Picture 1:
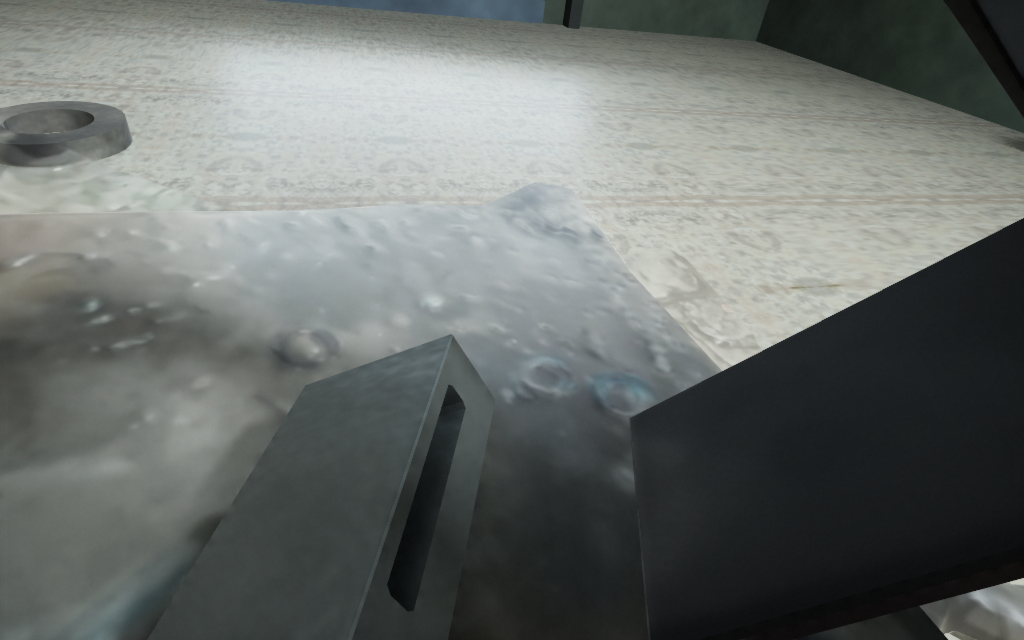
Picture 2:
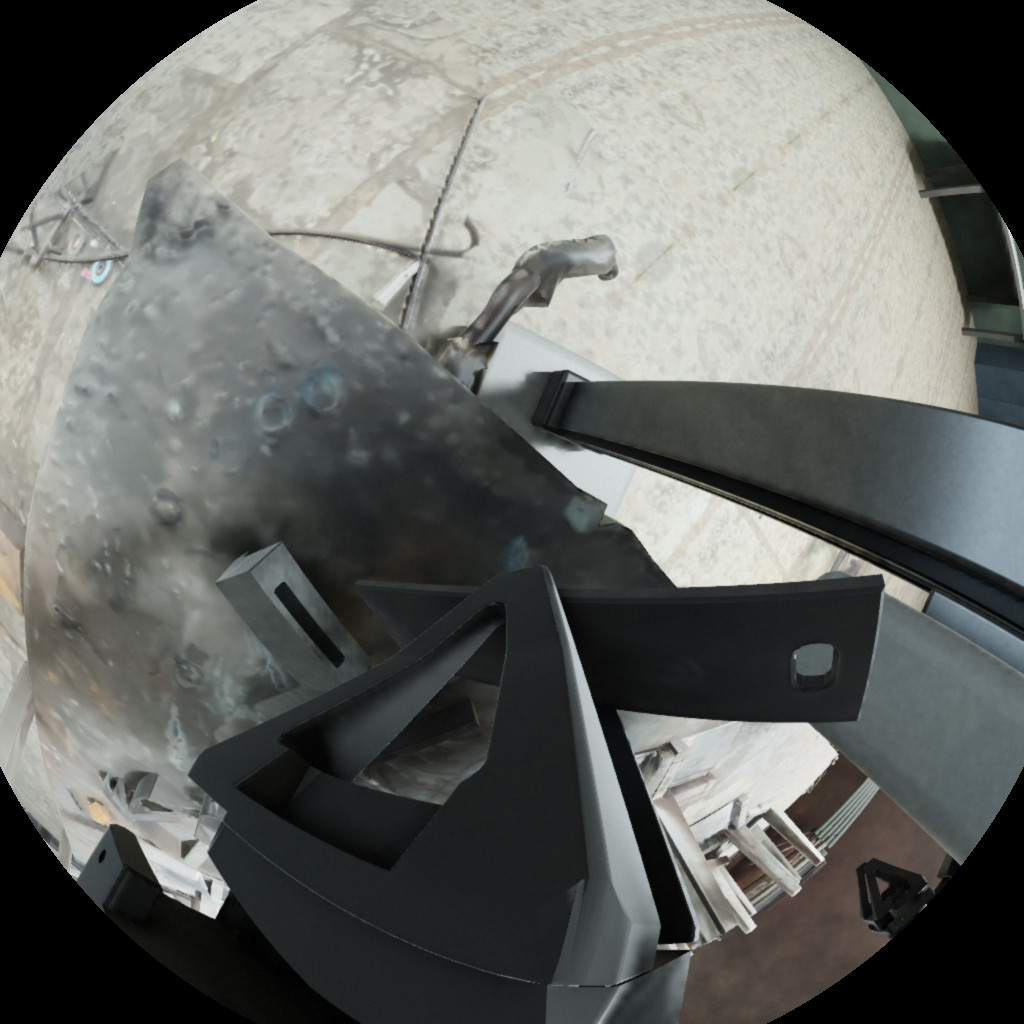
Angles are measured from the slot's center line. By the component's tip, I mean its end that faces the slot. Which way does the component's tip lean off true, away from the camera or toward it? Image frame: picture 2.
Away

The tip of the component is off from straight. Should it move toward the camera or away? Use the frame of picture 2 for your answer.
toward

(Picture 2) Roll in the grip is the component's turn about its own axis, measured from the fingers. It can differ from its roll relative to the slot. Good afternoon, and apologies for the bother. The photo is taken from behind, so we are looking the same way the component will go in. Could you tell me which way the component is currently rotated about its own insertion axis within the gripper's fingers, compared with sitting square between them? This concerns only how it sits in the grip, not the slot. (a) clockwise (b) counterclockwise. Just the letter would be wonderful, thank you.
a

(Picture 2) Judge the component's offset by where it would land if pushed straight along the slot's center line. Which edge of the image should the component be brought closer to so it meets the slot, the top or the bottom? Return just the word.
top

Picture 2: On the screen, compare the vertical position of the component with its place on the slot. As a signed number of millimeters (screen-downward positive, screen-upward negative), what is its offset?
+1.6 mm

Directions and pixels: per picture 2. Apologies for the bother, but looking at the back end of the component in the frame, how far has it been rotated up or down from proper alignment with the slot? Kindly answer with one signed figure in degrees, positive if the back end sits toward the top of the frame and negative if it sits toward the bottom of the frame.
-10°

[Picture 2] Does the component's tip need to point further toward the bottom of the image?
Yes

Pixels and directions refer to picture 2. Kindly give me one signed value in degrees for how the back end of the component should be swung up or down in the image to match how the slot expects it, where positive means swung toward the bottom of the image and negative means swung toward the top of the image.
-10°

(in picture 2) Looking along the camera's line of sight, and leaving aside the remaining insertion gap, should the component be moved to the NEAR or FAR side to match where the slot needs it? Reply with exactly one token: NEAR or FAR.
NEAR
